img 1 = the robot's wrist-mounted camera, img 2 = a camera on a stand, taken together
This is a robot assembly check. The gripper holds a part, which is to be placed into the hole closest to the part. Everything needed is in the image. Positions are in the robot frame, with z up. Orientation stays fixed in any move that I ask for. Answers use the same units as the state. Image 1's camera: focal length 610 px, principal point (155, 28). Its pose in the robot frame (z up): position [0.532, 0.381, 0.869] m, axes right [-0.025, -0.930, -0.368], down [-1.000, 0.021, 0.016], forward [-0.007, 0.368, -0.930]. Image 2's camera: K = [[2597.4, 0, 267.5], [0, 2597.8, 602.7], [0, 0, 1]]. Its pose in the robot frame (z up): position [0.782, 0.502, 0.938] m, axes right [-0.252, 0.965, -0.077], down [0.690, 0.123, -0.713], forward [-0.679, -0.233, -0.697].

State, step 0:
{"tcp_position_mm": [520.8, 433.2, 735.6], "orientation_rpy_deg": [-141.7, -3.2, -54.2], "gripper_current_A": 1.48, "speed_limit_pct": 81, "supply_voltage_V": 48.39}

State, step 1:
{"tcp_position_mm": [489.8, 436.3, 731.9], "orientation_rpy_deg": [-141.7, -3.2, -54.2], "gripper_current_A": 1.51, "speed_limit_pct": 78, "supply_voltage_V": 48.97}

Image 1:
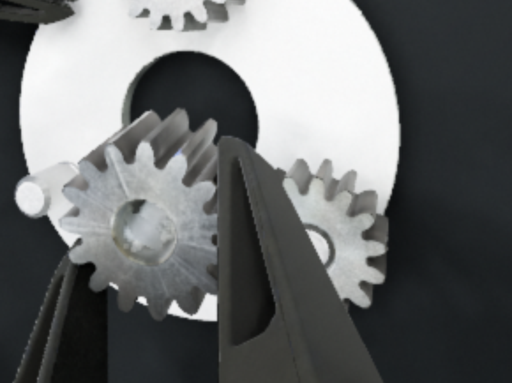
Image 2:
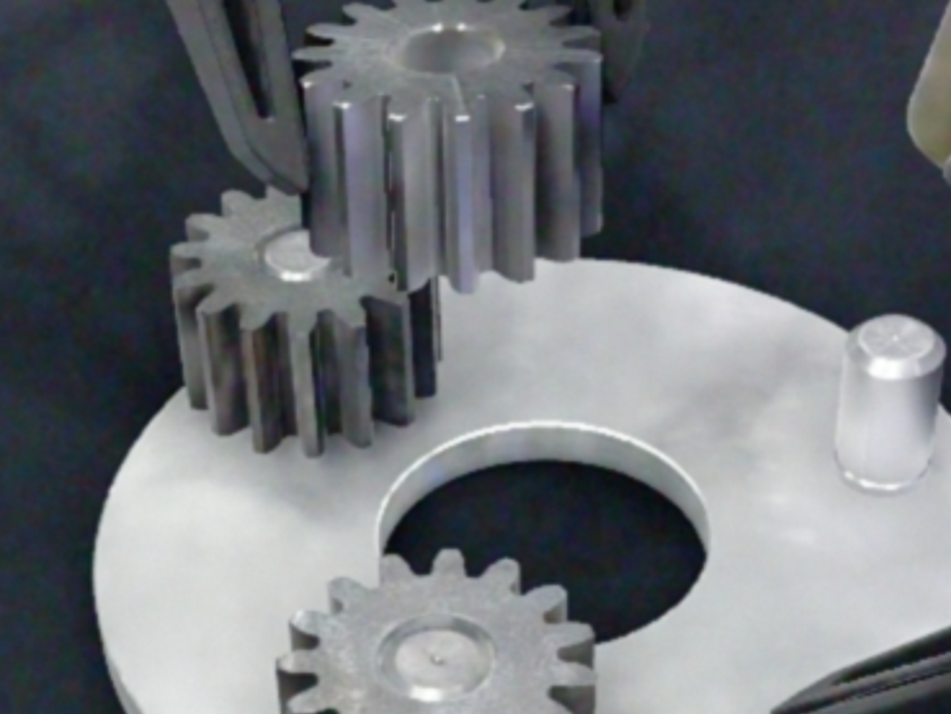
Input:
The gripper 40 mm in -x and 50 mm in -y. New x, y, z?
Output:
[449.8, 386.3, 731.9]
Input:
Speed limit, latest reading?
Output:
78%
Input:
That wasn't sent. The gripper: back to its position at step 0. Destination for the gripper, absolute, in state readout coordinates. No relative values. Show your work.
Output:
Now at [489.8, 436.3, 731.9]
Move by [31.0, -3.1, 3.7]
x: 489.8 + 31.0 = 520.8
y: 436.3 - 3.1 = 433.2
z: 731.9 + 3.7 = 735.6
Answer: [520.8, 433.2, 735.6]
